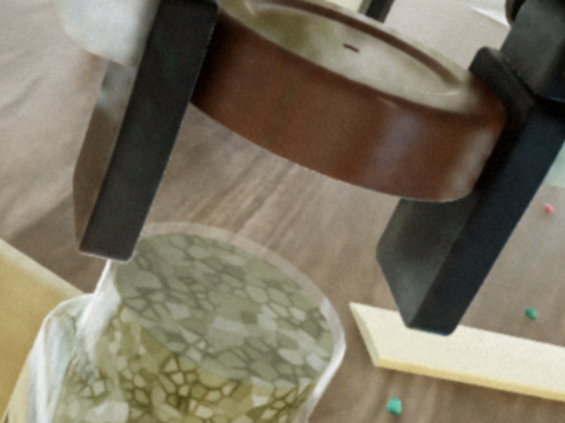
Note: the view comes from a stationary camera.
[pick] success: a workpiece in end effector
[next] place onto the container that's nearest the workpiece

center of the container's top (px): [231, 298]
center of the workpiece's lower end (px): [318, 121]
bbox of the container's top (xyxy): [110, 220, 346, 387]
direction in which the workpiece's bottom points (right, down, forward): [-0.36, 0.83, 0.43]
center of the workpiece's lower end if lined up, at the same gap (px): [311, 138]
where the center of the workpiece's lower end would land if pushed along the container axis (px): [240, 278]
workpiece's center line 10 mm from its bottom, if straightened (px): [351, 57]
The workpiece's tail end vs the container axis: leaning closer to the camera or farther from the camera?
farther
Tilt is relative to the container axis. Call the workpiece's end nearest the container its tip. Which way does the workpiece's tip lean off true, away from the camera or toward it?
Toward
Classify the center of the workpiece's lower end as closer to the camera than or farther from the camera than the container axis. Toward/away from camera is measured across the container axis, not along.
farther
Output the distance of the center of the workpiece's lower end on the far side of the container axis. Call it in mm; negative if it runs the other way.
6.1
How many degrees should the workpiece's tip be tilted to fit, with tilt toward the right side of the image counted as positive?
-3°
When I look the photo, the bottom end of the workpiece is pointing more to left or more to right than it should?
right
